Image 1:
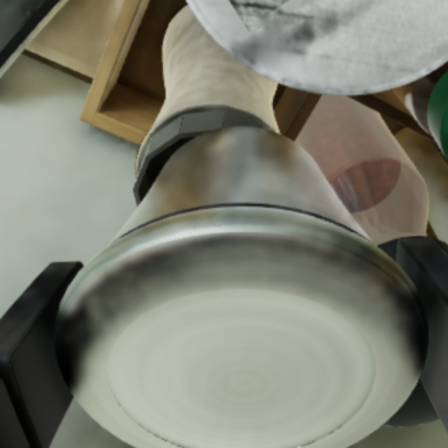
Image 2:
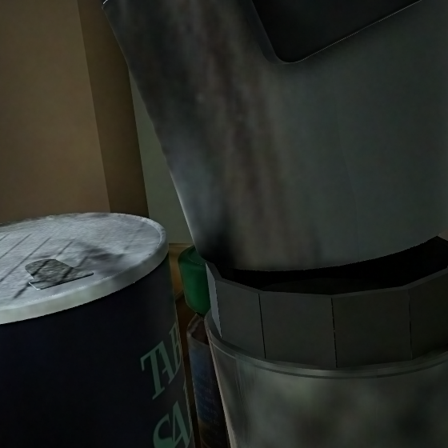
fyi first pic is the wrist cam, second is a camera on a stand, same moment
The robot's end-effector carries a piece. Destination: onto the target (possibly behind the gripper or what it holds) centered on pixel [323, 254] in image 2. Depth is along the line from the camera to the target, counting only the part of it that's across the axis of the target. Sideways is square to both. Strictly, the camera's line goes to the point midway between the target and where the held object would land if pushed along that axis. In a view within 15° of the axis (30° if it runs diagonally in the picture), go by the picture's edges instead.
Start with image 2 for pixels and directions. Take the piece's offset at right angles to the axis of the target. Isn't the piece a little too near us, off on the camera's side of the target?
No

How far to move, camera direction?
8 mm toward the camera.

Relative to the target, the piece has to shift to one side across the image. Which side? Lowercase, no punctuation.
right

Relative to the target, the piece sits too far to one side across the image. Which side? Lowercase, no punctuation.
left

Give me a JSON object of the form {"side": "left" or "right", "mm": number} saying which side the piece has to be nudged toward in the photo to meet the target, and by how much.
{"side": "right", "mm": 1}

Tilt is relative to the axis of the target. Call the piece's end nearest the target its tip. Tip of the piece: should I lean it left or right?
Left.

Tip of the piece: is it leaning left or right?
Right.

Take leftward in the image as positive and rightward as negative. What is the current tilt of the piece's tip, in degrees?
-5°
